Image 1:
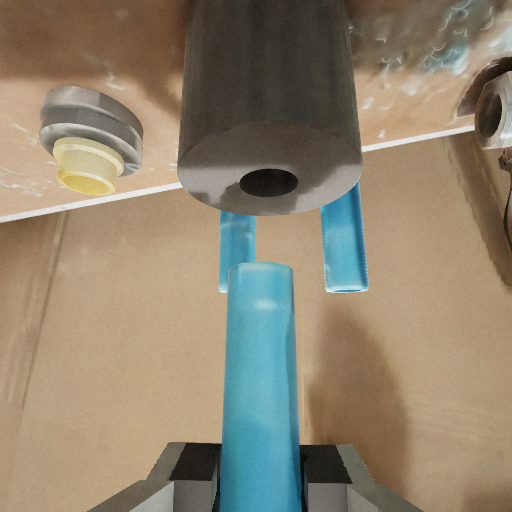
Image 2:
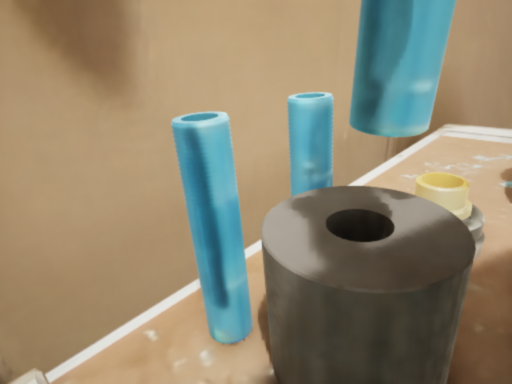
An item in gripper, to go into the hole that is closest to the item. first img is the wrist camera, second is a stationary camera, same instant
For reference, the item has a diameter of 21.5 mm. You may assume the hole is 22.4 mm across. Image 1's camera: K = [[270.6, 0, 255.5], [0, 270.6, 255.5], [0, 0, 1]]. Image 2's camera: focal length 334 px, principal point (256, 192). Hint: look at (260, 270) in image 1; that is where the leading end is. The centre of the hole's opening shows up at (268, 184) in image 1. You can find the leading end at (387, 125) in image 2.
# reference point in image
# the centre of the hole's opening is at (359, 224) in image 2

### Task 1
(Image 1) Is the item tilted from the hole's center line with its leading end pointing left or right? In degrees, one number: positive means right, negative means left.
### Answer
0
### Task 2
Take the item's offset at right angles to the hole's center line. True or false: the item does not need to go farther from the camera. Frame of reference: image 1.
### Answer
False
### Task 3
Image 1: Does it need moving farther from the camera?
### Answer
Yes.
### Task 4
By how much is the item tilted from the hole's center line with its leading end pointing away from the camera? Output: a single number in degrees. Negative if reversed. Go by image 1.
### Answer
5
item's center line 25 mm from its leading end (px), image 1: (260, 349)
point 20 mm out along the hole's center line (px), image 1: (269, 234)
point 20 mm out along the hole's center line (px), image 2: (361, 169)
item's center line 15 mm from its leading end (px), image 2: (395, 70)
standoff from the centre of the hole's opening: 34.3 mm
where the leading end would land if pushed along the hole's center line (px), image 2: (379, 228)
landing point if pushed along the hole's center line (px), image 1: (259, 176)
